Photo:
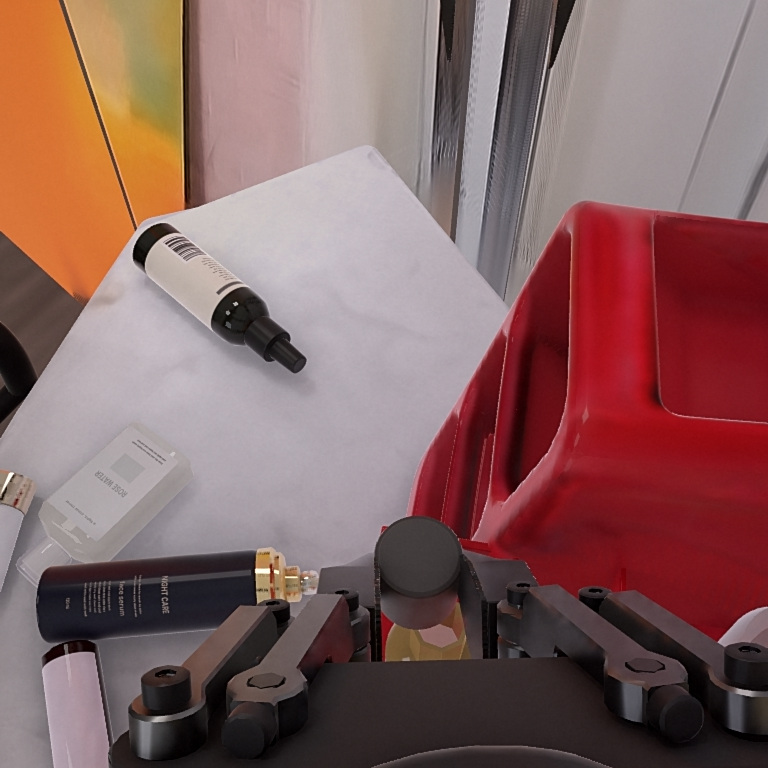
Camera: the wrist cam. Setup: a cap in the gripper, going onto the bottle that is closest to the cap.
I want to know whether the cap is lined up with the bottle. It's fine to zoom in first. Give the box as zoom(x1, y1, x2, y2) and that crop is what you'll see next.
zoom(280, 560, 480, 760)
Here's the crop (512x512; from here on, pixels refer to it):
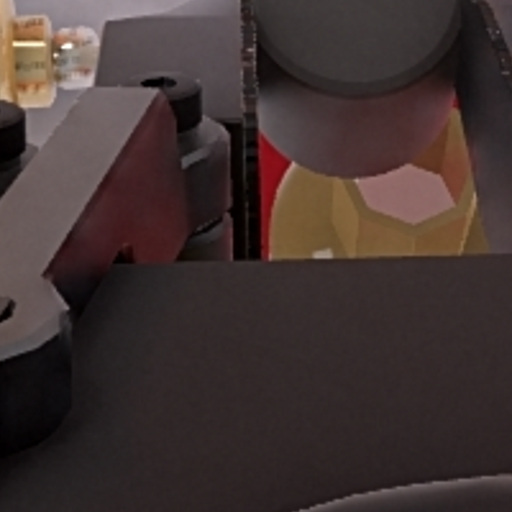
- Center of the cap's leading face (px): (349, 78)
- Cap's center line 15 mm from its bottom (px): (353, 19)
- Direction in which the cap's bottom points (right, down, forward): [0.01, 0.58, 0.82]
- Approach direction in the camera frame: [0.00, 0.57, 0.82]
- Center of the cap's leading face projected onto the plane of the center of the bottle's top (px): (341, 192)
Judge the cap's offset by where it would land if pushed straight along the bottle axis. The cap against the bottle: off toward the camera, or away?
toward the camera
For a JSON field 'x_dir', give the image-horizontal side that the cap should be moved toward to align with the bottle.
right
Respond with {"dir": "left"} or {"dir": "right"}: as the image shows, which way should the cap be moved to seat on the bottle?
{"dir": "right"}
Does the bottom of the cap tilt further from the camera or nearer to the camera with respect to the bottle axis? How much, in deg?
0 deg
